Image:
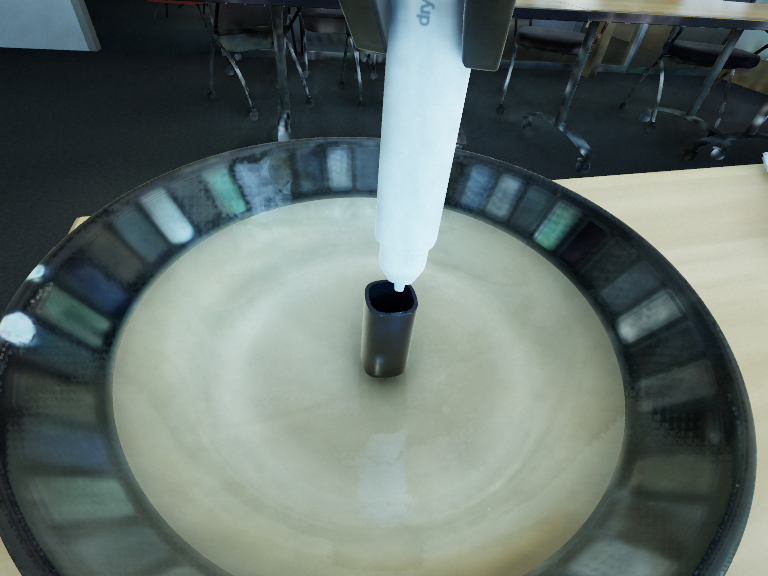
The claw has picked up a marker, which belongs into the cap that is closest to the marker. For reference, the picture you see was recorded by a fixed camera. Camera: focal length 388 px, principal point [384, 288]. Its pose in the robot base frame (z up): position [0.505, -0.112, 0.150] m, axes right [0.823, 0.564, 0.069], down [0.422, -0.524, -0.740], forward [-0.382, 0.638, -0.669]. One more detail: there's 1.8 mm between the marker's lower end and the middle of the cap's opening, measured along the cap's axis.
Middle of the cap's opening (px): [391, 296]
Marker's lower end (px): [398, 289]
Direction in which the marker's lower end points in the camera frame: [-0.06, 0.69, 0.72]
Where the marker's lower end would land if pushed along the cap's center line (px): [398, 293]
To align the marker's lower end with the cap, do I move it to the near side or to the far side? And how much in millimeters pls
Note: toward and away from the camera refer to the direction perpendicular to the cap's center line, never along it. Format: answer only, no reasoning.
Near side, 2.0 mm
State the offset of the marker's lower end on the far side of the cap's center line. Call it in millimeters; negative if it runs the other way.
2.0
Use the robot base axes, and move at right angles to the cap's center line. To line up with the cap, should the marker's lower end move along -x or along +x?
-x
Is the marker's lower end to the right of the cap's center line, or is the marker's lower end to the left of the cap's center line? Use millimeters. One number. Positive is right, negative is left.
2.4
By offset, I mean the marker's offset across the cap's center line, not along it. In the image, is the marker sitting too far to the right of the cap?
Yes
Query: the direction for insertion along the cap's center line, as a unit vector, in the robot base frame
[0.00, 0.00, -1.00]
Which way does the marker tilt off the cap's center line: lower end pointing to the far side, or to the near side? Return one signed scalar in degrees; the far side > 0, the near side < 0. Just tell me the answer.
4
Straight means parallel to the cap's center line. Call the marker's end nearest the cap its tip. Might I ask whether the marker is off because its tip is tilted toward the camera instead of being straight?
No
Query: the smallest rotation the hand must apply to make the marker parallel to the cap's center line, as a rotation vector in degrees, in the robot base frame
[-4, -2, 0]
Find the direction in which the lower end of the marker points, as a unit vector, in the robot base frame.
[-0.04, 0.07, -1.00]
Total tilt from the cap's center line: 4 deg
